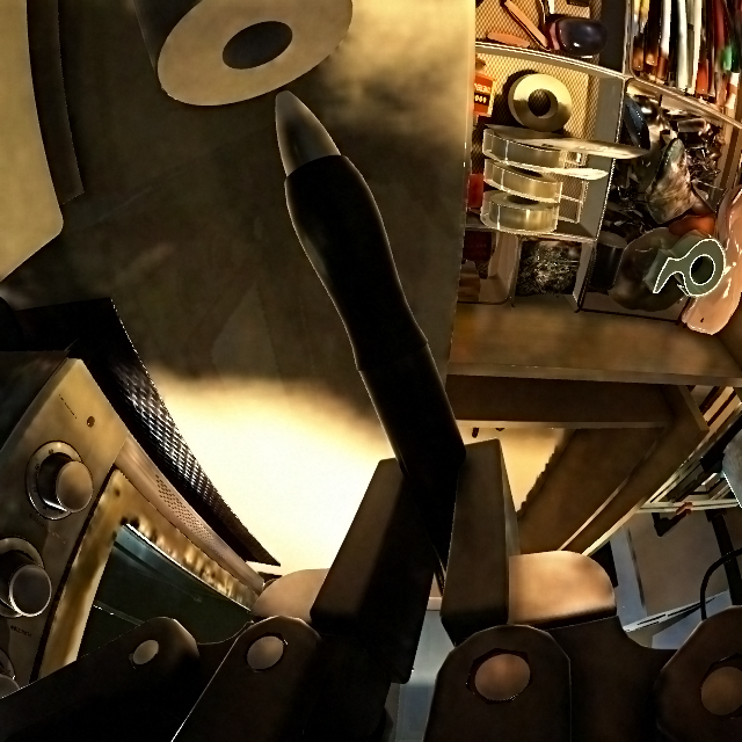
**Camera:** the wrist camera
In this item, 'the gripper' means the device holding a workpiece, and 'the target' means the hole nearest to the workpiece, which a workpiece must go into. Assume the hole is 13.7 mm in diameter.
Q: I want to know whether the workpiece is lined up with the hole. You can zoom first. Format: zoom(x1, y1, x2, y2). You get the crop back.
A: zoom(90, 0, 440, 350)
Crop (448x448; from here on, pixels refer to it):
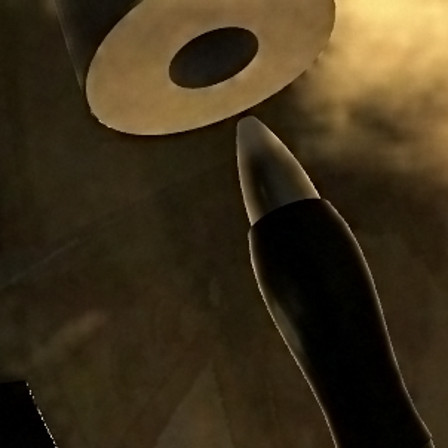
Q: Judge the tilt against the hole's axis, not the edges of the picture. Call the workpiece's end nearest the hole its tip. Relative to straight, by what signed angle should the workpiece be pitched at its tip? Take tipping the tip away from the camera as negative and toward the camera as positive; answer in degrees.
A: +3°
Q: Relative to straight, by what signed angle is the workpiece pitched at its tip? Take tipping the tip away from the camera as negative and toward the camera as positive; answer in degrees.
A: -3°
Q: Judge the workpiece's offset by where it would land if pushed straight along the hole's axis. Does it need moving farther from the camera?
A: Yes.
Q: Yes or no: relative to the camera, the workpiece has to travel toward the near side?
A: No
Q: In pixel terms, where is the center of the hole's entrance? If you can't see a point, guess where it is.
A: [214, 59]
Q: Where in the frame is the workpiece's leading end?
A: [246, 120]
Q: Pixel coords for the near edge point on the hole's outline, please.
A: [201, 34]
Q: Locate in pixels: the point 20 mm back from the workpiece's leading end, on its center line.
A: [298, 243]
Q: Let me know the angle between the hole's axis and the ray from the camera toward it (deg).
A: 52
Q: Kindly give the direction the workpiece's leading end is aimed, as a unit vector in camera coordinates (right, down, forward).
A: [-0.37, -0.91, -0.20]
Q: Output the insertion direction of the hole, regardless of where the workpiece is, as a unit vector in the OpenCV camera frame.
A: [-0.40, -0.88, -0.25]
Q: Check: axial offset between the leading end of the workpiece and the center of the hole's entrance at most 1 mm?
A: No
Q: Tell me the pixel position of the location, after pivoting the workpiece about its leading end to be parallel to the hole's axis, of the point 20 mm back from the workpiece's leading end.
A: [305, 243]
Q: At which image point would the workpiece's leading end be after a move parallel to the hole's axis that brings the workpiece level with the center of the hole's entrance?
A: [211, 50]
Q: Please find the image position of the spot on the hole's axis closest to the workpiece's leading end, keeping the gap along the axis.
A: [248, 127]
